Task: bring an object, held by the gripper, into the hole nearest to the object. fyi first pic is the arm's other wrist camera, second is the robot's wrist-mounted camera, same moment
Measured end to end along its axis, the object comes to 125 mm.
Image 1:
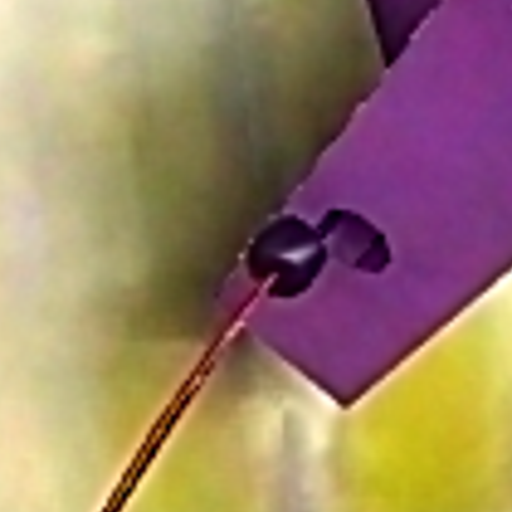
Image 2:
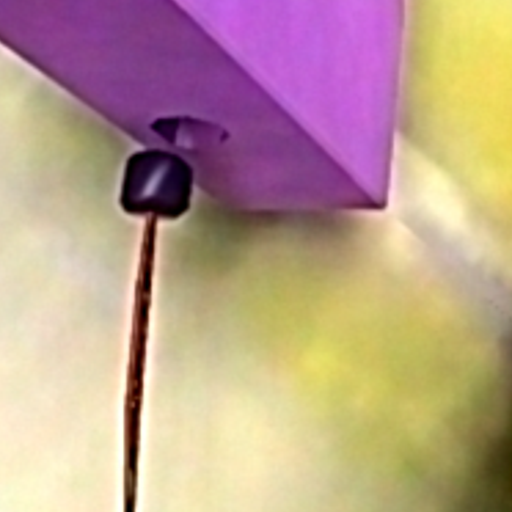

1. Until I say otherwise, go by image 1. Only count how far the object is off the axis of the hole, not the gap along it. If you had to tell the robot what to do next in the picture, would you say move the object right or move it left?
I'd say move it right.
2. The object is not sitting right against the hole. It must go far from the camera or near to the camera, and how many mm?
Near to the camera, by 2 mm.
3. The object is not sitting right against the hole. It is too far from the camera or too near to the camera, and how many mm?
Too far from the camera, by 2 mm.
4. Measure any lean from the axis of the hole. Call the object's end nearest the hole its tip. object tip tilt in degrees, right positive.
-3.1
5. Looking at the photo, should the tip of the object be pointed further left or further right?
It should be pointed further right.
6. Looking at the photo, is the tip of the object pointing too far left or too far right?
It's pointing too far left.
